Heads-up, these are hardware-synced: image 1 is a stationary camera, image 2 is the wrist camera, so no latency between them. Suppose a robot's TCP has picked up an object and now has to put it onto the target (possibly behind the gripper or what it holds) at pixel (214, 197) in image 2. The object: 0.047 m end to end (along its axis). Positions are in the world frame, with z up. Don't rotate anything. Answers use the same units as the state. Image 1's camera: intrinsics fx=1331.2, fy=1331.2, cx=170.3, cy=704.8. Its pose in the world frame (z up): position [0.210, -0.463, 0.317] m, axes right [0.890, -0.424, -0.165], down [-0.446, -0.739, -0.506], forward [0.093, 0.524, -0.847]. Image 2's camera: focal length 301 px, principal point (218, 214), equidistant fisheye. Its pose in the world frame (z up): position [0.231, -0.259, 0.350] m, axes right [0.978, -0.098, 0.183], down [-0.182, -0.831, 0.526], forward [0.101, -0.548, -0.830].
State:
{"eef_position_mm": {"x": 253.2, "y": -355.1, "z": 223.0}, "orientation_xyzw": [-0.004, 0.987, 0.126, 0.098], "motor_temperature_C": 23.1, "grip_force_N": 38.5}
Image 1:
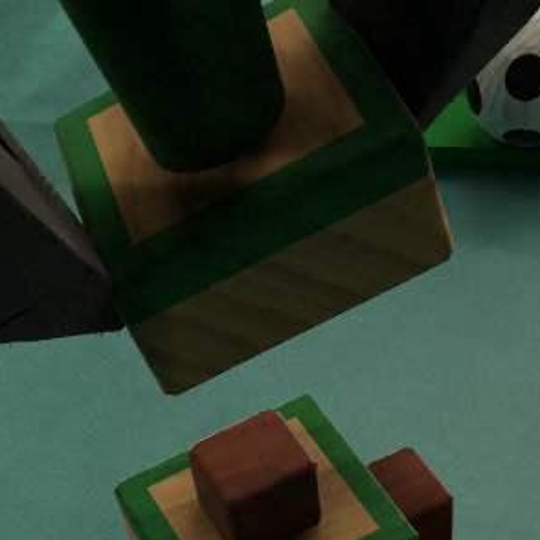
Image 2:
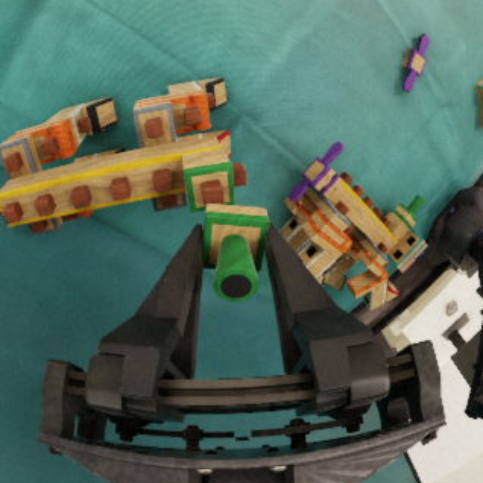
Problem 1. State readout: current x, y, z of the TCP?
{"x": 253.2, "y": -355.1, "z": 223.0}

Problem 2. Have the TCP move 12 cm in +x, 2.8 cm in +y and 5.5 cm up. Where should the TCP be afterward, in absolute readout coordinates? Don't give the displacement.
{"x": 373.2, "y": -327.1, "z": 278.0}

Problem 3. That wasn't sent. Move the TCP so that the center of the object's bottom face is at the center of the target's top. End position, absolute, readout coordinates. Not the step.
{"x": 248.5, "y": -351.6, "z": 190.1}
